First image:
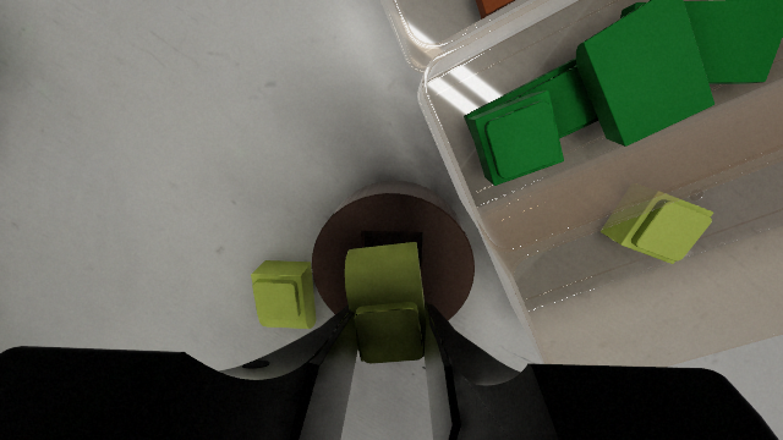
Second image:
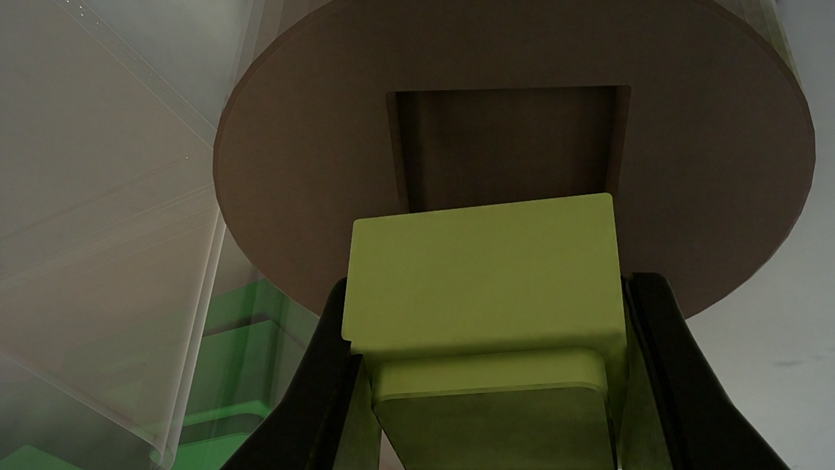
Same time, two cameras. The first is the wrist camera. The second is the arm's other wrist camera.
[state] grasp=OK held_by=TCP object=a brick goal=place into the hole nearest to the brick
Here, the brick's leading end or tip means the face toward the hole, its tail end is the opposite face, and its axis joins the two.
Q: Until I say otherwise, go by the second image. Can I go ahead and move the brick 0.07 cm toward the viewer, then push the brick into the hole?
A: No. Turn the brick 9° clockwise, as seen from its tail end. Then make that move, and slide it straight in.
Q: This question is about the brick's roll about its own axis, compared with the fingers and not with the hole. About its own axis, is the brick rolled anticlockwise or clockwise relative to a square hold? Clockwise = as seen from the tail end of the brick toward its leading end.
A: anticlockwise
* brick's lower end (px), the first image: (389, 290)
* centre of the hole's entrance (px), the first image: (391, 272)
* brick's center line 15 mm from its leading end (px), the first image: (387, 308)
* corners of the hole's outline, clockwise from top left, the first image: (360, 230), (423, 232), (420, 311), (363, 308)
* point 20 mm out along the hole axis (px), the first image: (389, 293)
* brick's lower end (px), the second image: (507, 312)
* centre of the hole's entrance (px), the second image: (506, 208)
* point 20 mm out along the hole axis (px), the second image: (510, 317)
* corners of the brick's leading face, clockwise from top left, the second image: (352, 218), (611, 190), (632, 387), (433, 400)
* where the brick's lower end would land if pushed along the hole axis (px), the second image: (505, 211)
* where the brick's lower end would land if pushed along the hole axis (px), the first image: (392, 271)
